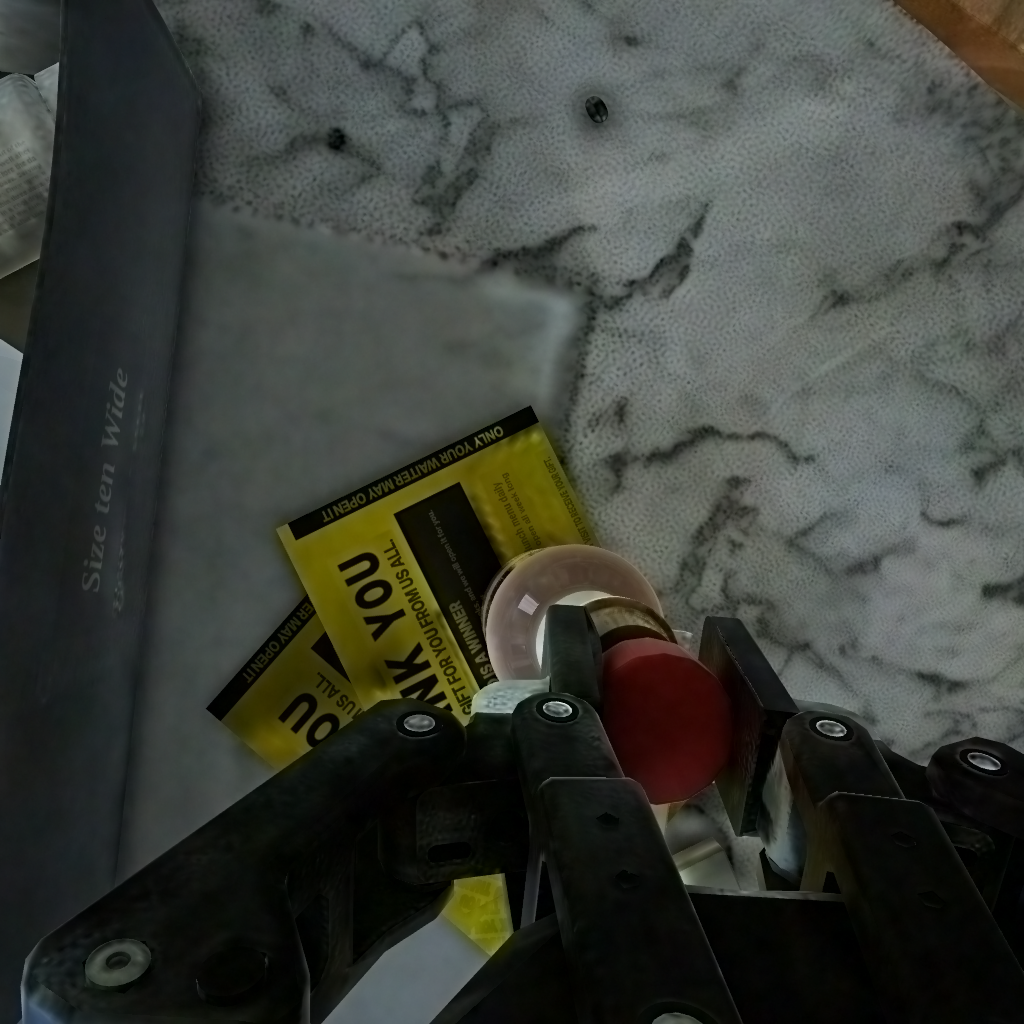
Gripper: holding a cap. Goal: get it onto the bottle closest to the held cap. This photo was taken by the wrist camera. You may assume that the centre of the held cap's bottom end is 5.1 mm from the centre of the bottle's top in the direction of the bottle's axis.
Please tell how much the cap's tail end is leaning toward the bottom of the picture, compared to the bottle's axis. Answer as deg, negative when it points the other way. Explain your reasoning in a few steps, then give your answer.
Leading end at (644, 705)
10 mm back along its center line: (655, 722)
If it were straight, that would be at (656, 715)
The difference has a component of 6.9 px toward the bottom of the picture
At about 6.25 px/mm, that's 6.9 / 6.25 = 1.1 mm
Its tail end leans asin(1.1 / 10) = 6° that way, so its leading end points toward the top of the picture
So: 6
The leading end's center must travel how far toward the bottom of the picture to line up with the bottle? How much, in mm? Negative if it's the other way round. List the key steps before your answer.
Leading end at (644, 705), bottle at (632, 675)
Gap along the axis ≈ 5.1 mm
Pushed straight on, it lands at (638, 700)
Its miss has a component of 24.9 px toward the bottom of the picture
Scale that way ≈ 5.67 px/mm
Offset = 24.9 / 5.67 = 4.4 mm
So: -4.4
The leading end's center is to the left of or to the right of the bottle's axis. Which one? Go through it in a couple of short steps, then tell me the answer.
Leading end at (644, 705), bottle at (632, 675)
Gap along the axis ≈ 5.1 mm
Pushed straight on, it lands at (638, 700)
Its miss has a component of 6.3 px to the right
Scale that way ≈ 5.57 px/mm
Offset = 6.3 / 5.57 = 1.1 mm
So: right
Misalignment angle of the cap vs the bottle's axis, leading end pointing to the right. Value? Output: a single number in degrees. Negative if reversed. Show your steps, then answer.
Leading end at (644, 705)
10 mm back along its center line: (655, 722)
If it were straight, that would be at (656, 715)
The difference has a component of 1.2 px to the left
At about 6.13 px/mm, that's 1.2 / 6.13 = 0.2 mm
Its tail end leans asin(0.2 / 10) = 1° that way, so its leading end points to the right
So: 1
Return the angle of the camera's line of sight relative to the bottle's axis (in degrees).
13
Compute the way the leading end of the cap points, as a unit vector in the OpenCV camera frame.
[-0.03, -0.06, 1.00]
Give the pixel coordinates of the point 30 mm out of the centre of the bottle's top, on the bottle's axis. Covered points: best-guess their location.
(670, 702)
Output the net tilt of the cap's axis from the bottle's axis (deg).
6
